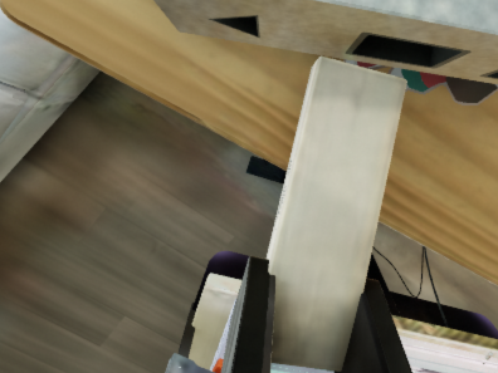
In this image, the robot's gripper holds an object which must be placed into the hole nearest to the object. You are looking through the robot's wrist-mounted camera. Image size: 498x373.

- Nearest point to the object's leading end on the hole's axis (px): [401, 78]
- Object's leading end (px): [357, 71]
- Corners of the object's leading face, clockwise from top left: [319, 54], [408, 78], [387, 86], [311, 65]
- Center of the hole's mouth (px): [403, 52]
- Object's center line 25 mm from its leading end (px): [337, 158]
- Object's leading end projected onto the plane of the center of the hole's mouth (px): [359, 46]
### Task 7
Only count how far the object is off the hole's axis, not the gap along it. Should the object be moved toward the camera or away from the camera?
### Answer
away from the camera
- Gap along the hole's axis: 7.7 mm
